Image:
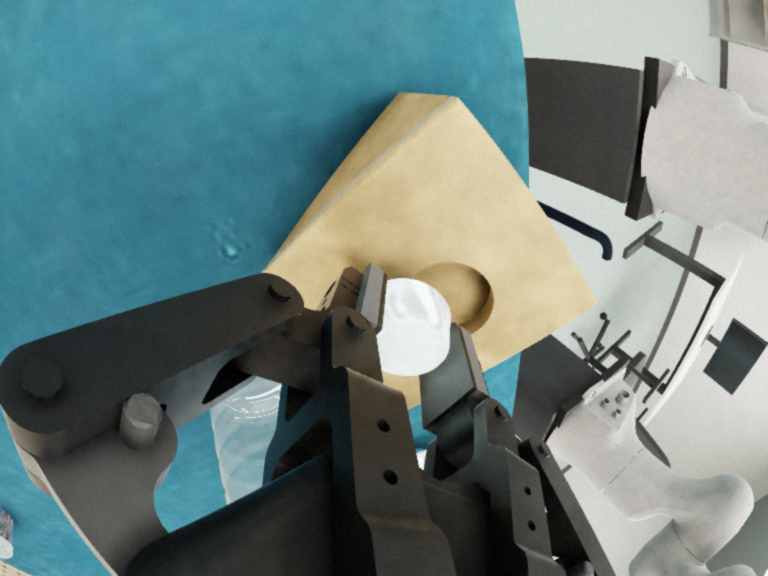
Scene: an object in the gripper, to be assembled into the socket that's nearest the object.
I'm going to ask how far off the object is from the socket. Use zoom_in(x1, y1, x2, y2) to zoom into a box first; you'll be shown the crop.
zoom_in(190, 160, 520, 490)
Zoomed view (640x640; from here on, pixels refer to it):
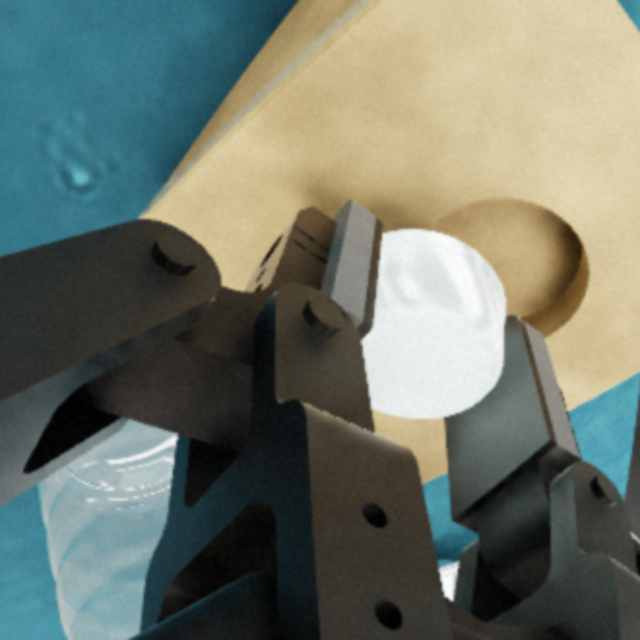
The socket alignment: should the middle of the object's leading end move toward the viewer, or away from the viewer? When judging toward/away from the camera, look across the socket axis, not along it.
Away
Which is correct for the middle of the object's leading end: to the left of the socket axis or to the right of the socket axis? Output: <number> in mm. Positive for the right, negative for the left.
-15.4
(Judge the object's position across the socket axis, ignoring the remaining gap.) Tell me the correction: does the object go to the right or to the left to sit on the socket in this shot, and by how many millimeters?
To the right, 15.4 millimeters
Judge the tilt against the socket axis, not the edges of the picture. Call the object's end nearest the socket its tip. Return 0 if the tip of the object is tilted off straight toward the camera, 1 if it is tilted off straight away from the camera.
0
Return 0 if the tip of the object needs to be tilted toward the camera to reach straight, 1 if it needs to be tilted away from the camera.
1
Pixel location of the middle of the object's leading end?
[419, 299]
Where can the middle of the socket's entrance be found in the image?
[498, 279]
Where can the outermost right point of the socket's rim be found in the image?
[589, 280]
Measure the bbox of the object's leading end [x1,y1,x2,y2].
[335, 227, 505, 361]
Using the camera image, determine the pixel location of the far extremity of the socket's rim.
[494, 349]
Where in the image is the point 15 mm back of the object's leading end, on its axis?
[408, 355]
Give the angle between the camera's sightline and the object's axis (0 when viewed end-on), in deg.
40°
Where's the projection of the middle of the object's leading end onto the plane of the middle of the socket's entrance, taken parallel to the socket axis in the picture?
[423, 262]
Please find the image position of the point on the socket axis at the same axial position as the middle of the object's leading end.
[501, 317]
